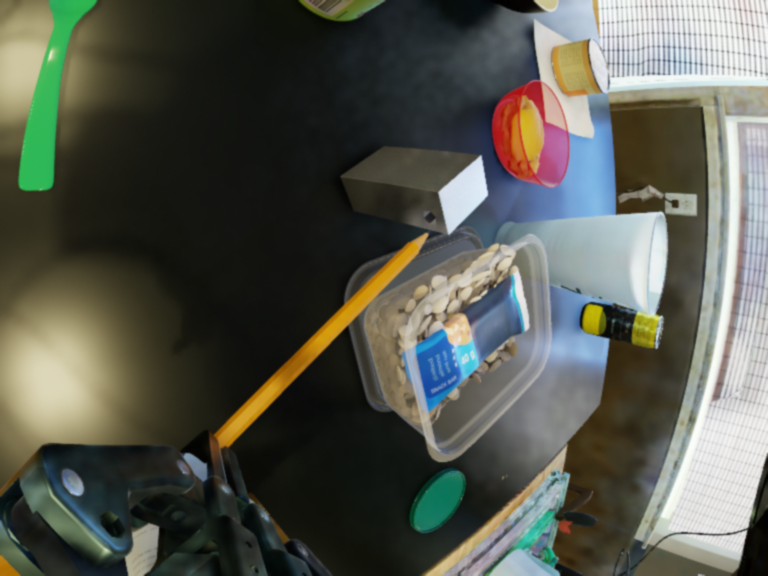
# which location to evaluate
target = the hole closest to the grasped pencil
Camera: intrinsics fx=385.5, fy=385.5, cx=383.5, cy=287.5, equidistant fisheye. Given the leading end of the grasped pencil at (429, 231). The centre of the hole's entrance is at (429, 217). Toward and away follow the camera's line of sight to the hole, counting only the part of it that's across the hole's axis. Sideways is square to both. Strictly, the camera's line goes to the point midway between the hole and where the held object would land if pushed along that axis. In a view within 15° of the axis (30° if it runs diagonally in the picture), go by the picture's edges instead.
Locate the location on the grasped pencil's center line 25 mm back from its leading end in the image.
(403, 257)

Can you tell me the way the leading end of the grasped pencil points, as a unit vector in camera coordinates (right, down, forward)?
[0.62, -0.63, 0.47]

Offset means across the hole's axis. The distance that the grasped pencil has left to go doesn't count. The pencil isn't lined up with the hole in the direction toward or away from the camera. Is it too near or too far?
Too near

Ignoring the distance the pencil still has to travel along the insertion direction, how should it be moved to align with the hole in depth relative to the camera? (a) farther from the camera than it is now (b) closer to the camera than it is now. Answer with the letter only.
a

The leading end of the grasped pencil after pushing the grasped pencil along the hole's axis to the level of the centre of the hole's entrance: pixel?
(443, 218)

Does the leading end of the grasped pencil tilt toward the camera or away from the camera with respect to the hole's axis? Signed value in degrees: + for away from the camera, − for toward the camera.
3

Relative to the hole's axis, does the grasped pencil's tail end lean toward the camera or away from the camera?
Toward
